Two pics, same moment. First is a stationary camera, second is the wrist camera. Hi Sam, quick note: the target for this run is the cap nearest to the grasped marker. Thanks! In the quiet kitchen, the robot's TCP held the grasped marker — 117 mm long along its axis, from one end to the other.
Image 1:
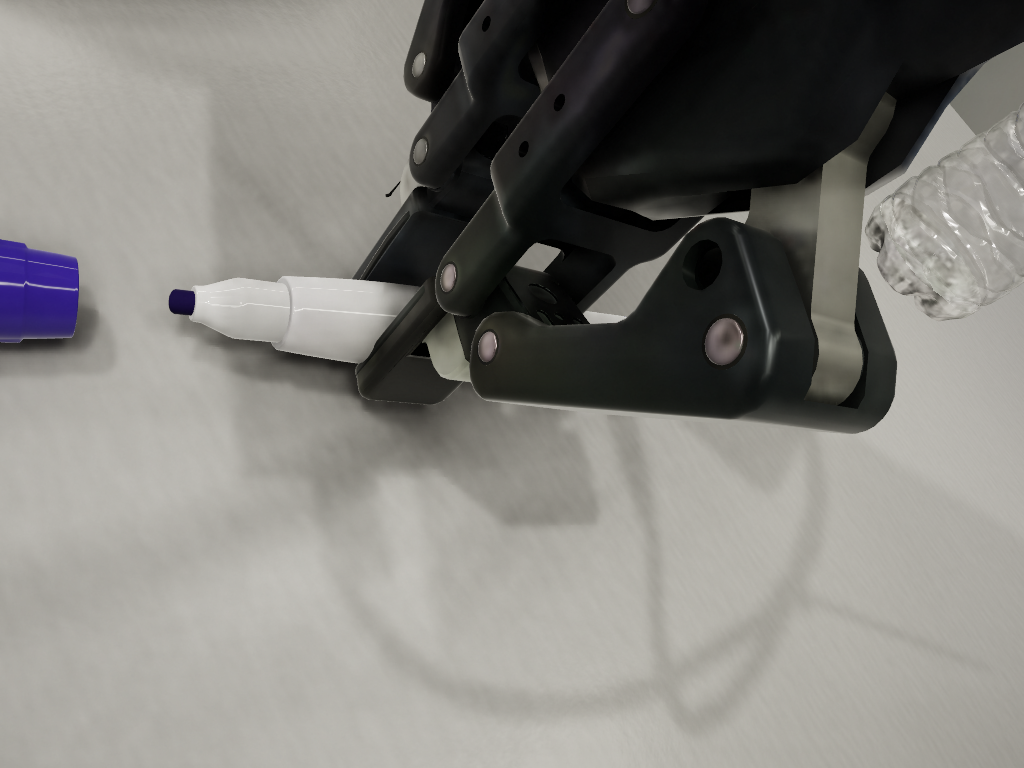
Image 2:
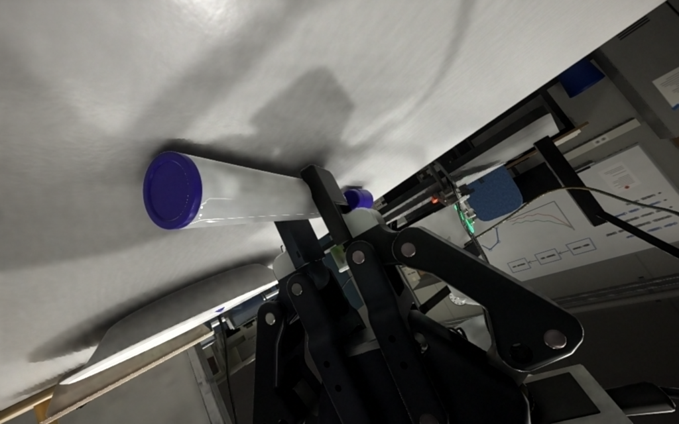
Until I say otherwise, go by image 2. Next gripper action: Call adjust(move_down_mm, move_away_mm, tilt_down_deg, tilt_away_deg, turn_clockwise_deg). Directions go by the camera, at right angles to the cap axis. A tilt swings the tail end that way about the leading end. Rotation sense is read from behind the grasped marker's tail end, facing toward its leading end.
adjust(-2.2, 2.7, 1, 1, 0)
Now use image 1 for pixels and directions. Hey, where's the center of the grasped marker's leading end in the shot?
(167, 300)
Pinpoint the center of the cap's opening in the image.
(73, 297)
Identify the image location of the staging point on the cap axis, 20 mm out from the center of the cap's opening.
(190, 307)
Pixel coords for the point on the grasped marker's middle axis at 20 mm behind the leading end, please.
(273, 312)
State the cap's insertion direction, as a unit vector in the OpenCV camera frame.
[-0.82, -0.03, -0.58]
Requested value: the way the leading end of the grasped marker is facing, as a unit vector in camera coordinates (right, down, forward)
[-0.82, -0.06, -0.57]
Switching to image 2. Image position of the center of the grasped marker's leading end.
(345, 202)
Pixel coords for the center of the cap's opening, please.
(350, 199)
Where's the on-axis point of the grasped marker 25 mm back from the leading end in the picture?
(330, 202)
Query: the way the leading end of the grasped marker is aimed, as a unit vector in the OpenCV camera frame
[0.38, -0.01, 0.92]
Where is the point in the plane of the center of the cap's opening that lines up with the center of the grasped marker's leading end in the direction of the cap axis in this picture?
(353, 203)
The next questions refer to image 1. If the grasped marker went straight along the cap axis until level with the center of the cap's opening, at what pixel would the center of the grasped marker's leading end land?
(76, 292)
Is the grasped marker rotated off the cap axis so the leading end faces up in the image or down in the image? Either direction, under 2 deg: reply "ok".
ok
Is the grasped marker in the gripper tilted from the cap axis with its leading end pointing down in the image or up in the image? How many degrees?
1.3 deg up
